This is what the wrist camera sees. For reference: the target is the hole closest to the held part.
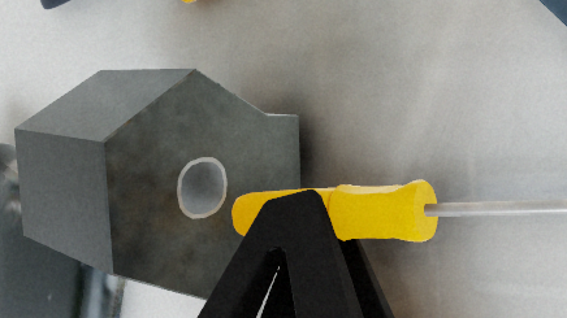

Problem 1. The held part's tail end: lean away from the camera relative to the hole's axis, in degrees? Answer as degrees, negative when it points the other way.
4.7
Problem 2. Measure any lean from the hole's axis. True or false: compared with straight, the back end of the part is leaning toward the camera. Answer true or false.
false
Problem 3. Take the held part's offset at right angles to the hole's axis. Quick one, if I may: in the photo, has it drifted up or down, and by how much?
Down, 4.5 mm
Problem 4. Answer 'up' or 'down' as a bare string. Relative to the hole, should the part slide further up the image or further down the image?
up
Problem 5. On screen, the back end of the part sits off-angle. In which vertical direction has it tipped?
Up
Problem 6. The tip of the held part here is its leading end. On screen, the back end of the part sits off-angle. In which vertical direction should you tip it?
Down
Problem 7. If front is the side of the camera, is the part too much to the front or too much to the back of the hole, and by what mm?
Too much to the back, 9.3 mm.
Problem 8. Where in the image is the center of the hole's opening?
(203, 187)
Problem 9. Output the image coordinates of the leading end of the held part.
(242, 214)
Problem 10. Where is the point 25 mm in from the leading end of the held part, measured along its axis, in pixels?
(322, 212)
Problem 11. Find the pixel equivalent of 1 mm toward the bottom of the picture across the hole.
3.9
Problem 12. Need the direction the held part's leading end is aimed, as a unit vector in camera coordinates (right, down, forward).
[-0.82, 0.11, 0.56]
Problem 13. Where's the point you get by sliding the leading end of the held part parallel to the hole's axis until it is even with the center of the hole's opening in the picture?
(225, 210)
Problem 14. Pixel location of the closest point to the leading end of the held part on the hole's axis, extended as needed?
(219, 191)
